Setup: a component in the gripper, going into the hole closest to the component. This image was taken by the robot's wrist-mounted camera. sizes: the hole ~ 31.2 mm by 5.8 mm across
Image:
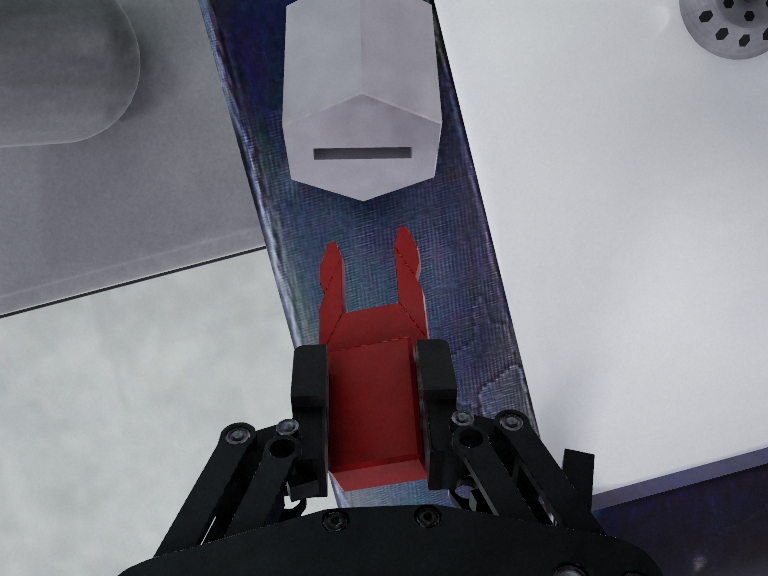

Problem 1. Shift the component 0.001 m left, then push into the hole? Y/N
No. Tilt the component's back end 14° to the far side, pivoting on its leading end. Twist it 15° clockwise, as seen from its back end. Then make that move, and guide it straight in.

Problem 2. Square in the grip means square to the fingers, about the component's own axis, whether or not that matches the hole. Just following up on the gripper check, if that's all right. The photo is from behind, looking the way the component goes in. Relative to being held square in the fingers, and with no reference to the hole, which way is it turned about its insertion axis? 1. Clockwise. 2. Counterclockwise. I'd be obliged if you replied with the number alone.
2

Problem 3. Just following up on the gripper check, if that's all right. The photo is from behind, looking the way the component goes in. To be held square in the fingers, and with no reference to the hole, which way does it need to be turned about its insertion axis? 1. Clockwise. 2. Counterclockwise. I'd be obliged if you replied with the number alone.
1

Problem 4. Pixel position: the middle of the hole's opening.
(362, 153)

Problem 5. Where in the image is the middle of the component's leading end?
(368, 238)

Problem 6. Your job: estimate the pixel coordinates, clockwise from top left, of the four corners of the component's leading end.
(326, 242), (407, 225), (409, 233), (330, 250)

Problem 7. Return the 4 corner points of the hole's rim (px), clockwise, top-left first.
(312, 148), (412, 146), (411, 158), (313, 159)

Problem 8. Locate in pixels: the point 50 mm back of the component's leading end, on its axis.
(375, 379)

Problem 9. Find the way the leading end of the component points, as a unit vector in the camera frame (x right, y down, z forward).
[-0.05, -0.76, 0.65]

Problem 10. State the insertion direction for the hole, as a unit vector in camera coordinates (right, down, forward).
[-0.03, -0.89, 0.45]

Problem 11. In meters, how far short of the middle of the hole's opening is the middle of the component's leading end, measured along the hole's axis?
0.031 m

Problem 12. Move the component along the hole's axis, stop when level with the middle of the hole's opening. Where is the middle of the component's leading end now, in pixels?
(365, 153)
